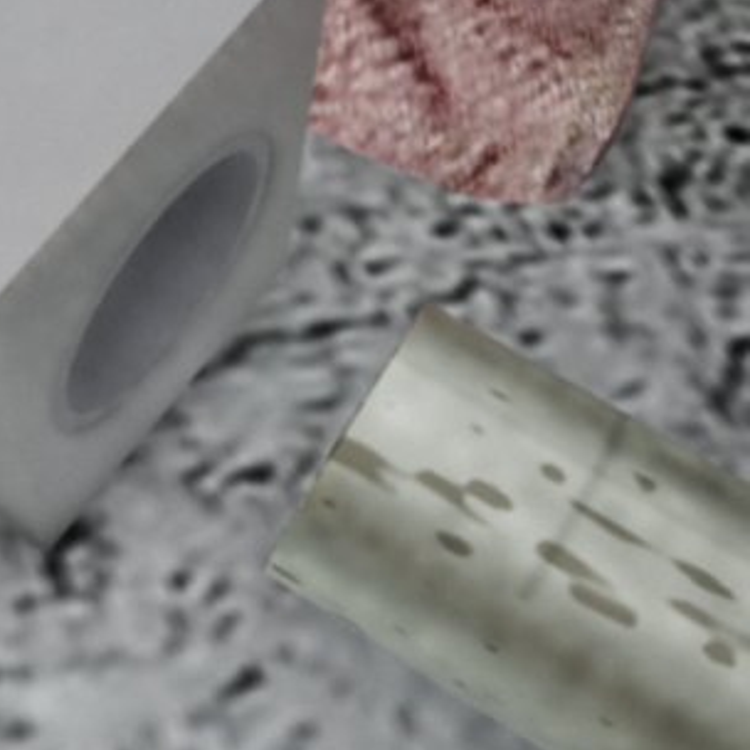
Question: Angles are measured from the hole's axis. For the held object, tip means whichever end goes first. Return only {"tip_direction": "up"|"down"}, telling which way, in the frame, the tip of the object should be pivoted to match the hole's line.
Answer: {"tip_direction": "up"}

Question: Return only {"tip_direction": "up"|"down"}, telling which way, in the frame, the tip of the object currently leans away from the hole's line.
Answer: {"tip_direction": "down"}

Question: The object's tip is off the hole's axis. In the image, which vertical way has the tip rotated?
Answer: Down

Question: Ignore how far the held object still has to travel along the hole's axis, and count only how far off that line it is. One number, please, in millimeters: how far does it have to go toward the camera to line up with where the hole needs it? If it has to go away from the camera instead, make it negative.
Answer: +2 mm

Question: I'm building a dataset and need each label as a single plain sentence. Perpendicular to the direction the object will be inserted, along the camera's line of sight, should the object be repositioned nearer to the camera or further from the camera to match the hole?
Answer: It should be repositioned nearer to the camera.

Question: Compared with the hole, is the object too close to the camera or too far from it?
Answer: Too far

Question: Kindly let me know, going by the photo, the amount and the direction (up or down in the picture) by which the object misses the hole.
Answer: Down, 2 mm

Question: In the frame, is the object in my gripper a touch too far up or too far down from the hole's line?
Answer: down

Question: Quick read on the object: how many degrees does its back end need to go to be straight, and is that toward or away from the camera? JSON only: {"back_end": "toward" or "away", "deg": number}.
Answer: {"back_end": "toward", "deg": 6}

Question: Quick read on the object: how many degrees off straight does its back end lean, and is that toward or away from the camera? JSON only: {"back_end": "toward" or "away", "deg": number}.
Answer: {"back_end": "away", "deg": 6}
